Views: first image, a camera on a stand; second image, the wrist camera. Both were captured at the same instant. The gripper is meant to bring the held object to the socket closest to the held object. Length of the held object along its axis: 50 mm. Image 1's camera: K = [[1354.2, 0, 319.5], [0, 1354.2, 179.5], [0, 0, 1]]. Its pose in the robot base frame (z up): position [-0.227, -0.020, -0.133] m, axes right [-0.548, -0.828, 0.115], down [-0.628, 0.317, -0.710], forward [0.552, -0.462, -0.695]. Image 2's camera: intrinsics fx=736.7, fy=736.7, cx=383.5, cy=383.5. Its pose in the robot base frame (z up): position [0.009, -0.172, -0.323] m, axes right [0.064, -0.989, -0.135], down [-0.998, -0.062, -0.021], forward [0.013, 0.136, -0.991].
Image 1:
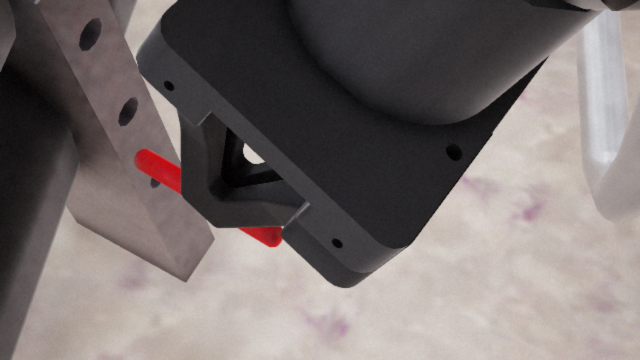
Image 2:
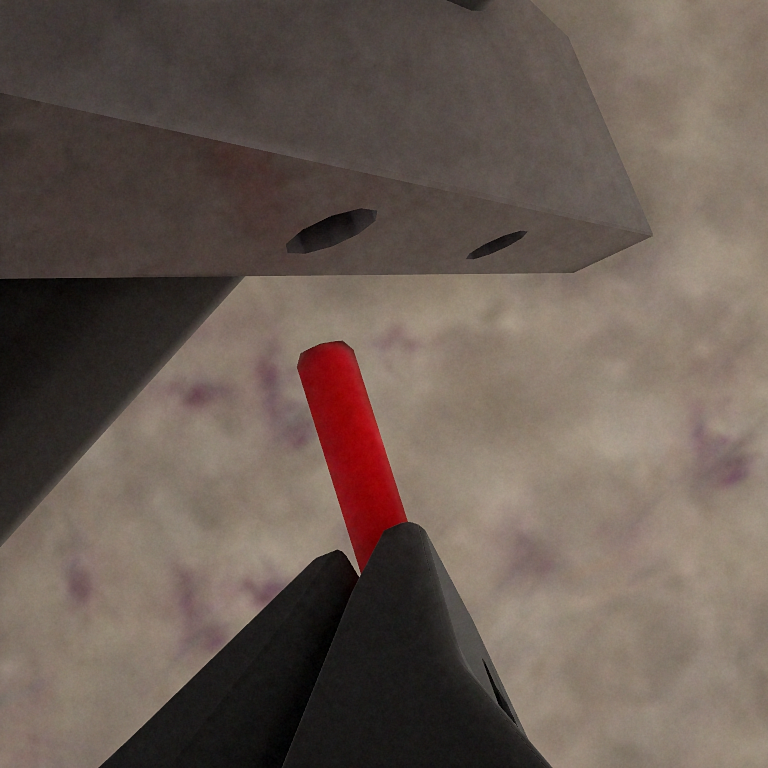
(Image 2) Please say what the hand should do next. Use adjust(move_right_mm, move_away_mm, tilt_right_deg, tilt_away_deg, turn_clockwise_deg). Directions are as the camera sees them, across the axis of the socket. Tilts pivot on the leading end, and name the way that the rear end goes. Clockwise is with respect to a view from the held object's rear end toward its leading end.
adjust(5.0, -8.5, 4, 0, 0)
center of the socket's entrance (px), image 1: (128, 111)
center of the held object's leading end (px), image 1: (137, 155)
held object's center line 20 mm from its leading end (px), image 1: (193, 188)
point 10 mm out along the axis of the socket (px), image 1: (157, 126)
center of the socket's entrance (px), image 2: (331, 232)
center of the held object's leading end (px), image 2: (320, 343)
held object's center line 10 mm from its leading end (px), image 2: (349, 436)
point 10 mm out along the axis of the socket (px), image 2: (371, 332)
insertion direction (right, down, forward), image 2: [-0.37, -0.93, 0.07]
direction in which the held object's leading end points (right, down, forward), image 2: [-0.30, -0.95, 0.07]
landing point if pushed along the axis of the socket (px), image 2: (292, 272)
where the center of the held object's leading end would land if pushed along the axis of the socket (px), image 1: (114, 143)

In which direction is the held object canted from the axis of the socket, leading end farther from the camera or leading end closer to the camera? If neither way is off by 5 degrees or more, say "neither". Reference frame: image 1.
neither

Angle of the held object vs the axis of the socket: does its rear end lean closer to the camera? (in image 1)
yes

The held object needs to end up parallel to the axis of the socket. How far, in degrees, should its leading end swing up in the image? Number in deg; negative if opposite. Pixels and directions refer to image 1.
-3

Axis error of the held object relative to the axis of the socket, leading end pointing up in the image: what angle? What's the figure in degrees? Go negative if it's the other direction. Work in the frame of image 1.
3
